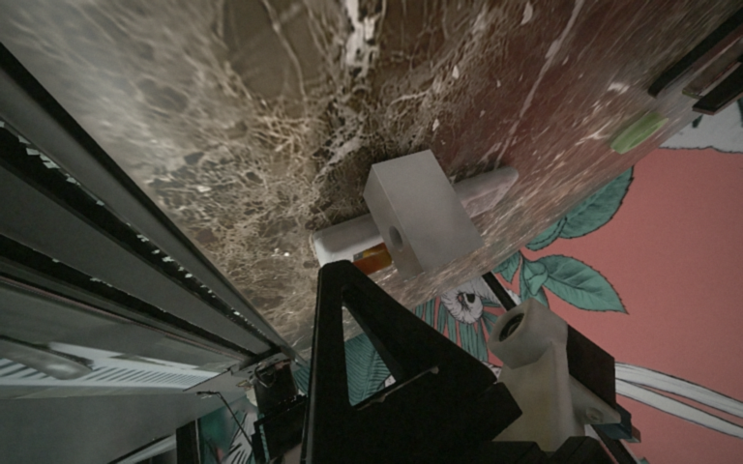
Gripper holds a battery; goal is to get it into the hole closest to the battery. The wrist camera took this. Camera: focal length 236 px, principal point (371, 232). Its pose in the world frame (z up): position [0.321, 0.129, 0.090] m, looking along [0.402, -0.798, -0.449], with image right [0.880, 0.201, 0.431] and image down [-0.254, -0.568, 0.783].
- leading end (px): (388, 257)
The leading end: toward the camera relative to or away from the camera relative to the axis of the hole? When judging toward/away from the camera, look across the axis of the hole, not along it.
away
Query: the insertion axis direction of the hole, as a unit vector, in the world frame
[0.99, 0.13, 0.00]
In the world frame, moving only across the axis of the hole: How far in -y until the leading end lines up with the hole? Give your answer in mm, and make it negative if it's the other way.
-19.2
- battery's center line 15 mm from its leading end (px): (367, 265)
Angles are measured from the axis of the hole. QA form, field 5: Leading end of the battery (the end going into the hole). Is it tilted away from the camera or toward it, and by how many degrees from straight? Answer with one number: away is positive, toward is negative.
14.4°
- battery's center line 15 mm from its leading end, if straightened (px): (365, 266)
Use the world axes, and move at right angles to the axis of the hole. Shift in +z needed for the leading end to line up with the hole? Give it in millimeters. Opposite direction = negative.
-0.9
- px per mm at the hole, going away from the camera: 0.7
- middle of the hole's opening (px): (395, 238)
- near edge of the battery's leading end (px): (392, 255)
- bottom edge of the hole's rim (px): (401, 251)
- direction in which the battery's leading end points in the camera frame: [0.81, -0.26, 0.52]
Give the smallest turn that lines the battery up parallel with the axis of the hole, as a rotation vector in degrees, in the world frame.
[1, -5, 13]
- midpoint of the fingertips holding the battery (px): (334, 273)
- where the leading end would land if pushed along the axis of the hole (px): (390, 256)
